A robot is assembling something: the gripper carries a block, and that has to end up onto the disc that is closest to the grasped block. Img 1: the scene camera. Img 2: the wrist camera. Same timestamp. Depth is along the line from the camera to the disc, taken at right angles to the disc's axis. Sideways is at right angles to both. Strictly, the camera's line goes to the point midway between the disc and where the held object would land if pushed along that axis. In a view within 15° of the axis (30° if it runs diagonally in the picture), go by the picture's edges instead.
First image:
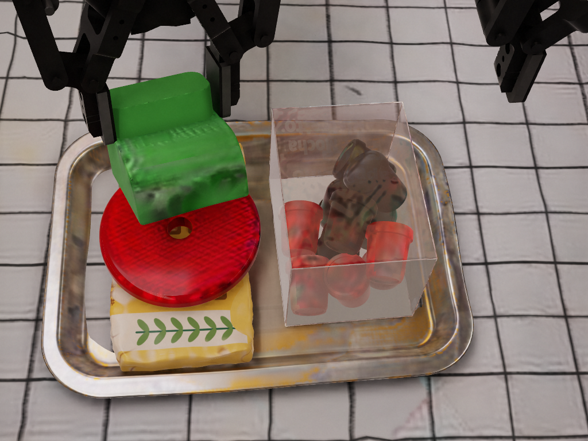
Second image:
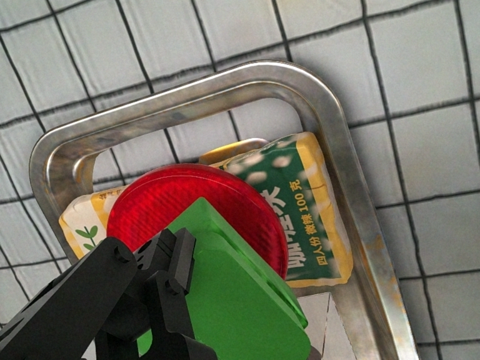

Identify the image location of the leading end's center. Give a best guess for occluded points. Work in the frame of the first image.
[179, 184]
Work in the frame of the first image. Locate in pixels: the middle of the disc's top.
[179, 227]
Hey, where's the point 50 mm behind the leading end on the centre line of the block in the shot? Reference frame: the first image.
[167, 107]
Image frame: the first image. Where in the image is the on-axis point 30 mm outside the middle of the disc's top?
[175, 202]
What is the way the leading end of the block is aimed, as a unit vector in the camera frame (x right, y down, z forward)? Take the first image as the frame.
[0.05, 0.83, 0.56]
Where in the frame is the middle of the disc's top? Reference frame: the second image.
[190, 256]
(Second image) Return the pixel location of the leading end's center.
[197, 288]
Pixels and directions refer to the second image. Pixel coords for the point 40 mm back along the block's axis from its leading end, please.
[206, 332]
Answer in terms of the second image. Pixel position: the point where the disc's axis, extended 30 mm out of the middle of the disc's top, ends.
[169, 291]
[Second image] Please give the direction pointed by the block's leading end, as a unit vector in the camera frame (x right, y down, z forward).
[-0.17, -0.21, 0.96]
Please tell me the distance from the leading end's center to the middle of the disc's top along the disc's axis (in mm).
27.6 mm
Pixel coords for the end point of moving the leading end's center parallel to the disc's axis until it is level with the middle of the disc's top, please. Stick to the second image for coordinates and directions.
[214, 255]
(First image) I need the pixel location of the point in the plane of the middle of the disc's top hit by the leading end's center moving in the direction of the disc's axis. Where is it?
[182, 209]
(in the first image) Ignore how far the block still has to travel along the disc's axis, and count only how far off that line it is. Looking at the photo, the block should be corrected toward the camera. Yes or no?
Yes
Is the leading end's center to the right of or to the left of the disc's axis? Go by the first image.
right
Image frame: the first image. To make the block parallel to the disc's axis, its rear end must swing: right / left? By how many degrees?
right, 1°
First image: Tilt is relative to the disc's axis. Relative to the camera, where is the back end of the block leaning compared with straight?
Away from the camera
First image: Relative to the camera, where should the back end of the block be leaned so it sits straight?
Toward the camera
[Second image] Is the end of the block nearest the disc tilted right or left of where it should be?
left
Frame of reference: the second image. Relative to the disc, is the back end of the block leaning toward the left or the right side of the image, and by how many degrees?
Toward the right side, 15 degrees
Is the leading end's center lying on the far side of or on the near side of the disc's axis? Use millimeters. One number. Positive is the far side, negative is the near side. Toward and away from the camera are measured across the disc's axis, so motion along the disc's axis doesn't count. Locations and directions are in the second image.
-8.0
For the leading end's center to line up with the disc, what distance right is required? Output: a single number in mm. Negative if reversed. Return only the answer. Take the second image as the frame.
-10.6
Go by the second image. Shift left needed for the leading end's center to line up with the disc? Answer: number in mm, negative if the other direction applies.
10.6
